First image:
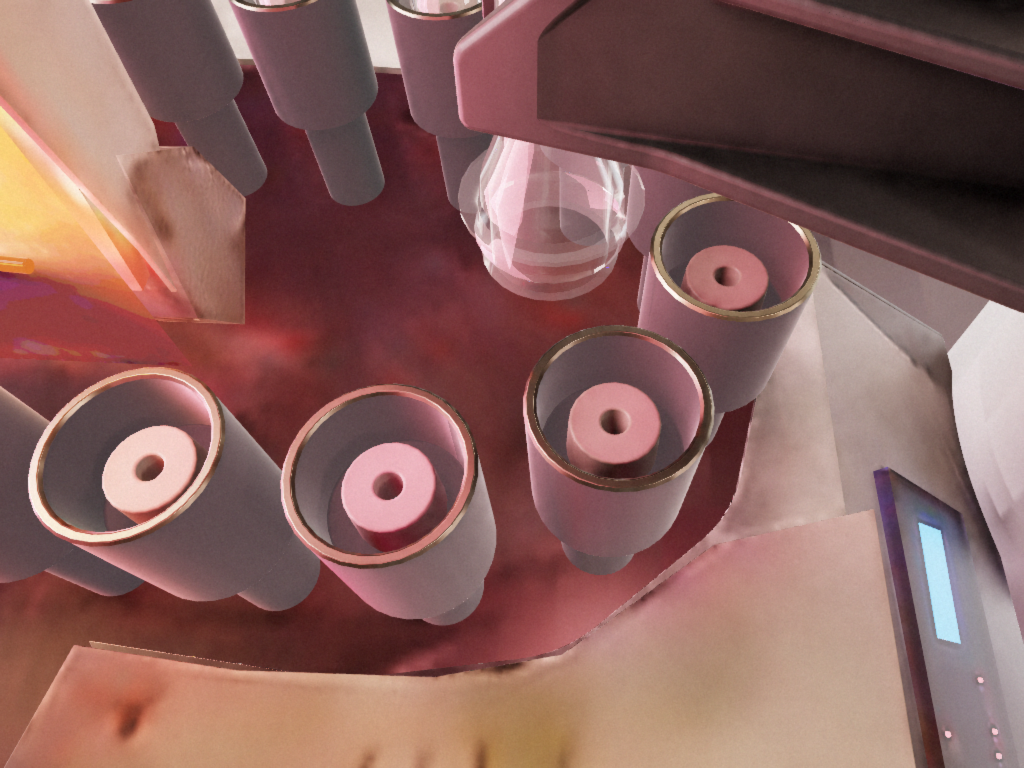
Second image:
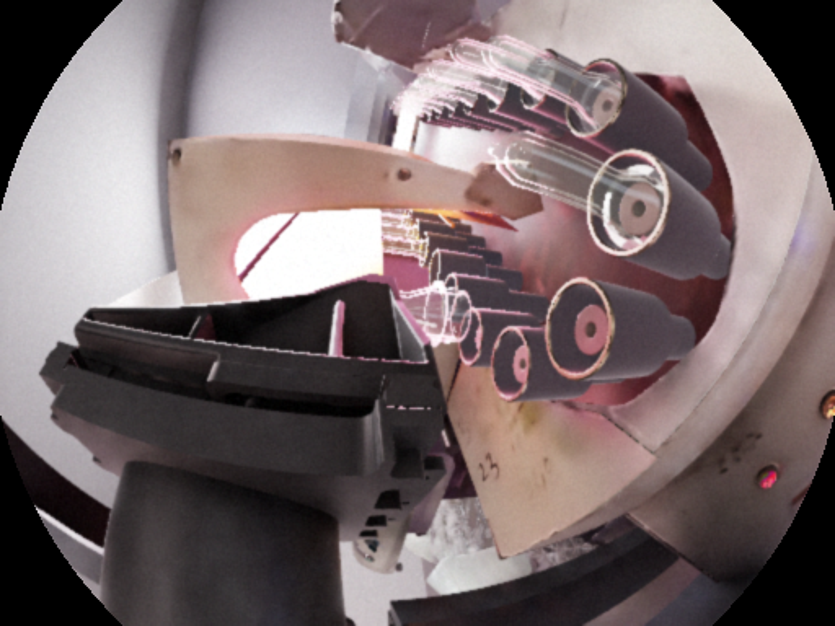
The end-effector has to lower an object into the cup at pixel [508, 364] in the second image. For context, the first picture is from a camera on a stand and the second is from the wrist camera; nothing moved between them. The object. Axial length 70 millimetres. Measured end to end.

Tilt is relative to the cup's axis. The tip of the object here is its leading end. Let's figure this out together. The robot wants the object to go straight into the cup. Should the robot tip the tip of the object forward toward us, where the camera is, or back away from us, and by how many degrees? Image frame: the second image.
Forward toward us, 3 degrees.
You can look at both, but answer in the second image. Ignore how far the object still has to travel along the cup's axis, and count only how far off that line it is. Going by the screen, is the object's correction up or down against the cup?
The correction is down on the screen.
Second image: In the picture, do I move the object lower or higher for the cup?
Move it lower in the picture.
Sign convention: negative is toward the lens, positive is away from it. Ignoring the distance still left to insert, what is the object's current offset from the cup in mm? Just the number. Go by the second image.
2
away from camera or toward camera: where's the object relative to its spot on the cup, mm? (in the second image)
away from camera, 2 mm
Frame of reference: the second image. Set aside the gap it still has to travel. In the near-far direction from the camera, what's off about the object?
It's too far from the camera.
